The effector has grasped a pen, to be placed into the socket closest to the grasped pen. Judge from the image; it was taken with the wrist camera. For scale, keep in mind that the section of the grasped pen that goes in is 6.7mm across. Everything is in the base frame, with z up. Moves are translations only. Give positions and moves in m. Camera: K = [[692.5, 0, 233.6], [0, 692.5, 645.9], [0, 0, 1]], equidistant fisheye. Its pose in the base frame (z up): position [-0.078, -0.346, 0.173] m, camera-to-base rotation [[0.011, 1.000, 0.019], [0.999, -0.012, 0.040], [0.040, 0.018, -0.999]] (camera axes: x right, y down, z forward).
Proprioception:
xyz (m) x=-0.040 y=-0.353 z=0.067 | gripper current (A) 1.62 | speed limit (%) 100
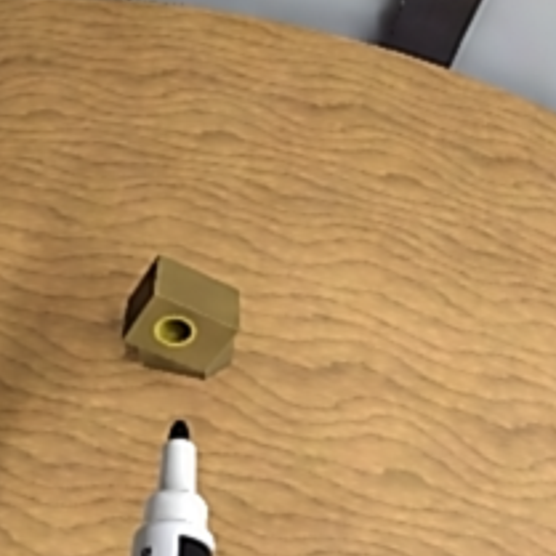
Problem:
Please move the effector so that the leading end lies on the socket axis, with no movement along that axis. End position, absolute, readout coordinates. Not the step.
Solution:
x=-0.042 y=-0.355 z=0.070
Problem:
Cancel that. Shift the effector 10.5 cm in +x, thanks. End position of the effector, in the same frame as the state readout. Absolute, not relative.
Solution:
x=0.065 y=-0.353 z=0.067
